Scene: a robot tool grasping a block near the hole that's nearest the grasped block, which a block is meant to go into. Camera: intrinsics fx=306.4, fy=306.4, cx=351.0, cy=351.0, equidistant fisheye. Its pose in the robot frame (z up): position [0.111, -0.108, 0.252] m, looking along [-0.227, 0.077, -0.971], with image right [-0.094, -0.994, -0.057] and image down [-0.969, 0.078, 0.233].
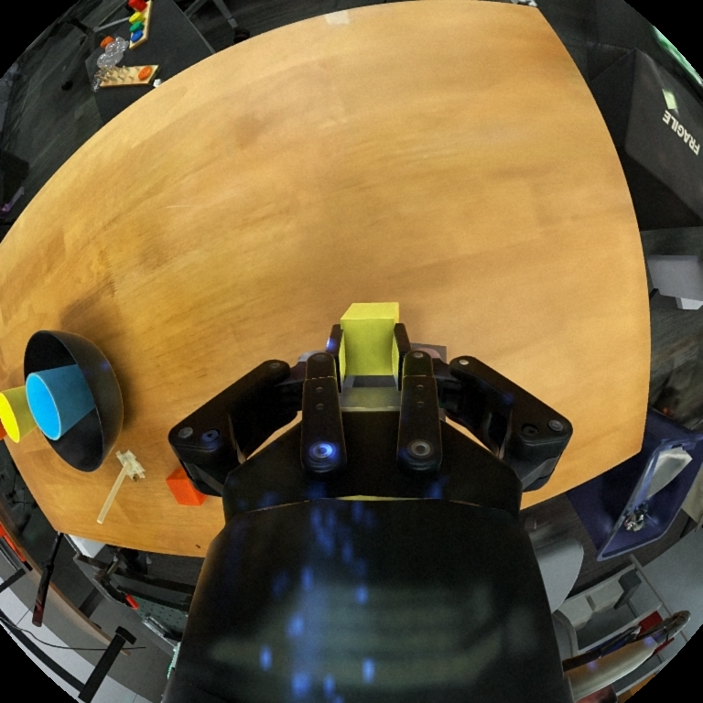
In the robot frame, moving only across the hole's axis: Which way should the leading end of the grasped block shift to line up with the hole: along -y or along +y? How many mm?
0 mm
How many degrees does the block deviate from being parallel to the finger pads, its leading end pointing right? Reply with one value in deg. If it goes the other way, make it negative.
0.2
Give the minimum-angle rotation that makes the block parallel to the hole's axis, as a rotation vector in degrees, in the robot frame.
[-1, -18, 0]
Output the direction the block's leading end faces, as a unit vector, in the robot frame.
[-0.97, 0.05, -0.22]
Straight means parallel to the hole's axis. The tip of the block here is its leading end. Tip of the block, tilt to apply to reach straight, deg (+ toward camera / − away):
-17.6°
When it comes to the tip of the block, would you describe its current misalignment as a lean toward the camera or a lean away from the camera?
Toward
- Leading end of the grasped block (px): (372, 363)
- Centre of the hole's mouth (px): (373, 368)
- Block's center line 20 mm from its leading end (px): (371, 332)
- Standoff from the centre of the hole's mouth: 4 mm
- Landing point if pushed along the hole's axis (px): (372, 368)
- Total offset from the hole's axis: 0 mm
